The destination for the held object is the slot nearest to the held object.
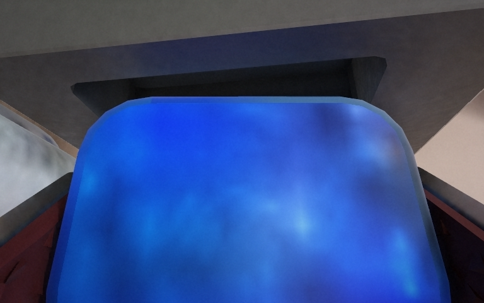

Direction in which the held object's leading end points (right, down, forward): [-0.01, -0.93, 0.38]
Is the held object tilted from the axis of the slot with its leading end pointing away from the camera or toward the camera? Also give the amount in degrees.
Toward, 1 degree
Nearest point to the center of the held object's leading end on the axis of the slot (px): (229, 121)
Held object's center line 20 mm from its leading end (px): (246, 203)
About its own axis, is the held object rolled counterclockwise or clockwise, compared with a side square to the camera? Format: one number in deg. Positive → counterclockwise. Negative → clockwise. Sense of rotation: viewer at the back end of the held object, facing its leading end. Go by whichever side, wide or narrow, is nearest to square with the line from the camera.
-2
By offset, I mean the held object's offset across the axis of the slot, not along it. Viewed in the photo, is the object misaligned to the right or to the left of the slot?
Right
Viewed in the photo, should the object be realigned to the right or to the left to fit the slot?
Left
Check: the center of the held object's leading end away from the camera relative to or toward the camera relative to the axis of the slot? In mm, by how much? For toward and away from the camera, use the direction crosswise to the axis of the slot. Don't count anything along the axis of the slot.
Away, 0.3 mm
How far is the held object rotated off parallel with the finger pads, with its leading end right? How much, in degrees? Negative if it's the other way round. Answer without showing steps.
0
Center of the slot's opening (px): (229, 109)
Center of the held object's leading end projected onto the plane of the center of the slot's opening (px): (244, 110)
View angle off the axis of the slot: 59 degrees
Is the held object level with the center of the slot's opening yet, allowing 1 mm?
No
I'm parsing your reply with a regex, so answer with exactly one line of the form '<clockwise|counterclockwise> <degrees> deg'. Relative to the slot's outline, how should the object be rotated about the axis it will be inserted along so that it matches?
counterclockwise 8 deg
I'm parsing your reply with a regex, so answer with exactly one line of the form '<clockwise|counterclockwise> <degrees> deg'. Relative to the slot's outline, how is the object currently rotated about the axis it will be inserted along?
clockwise 8 deg
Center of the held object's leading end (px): (244, 122)
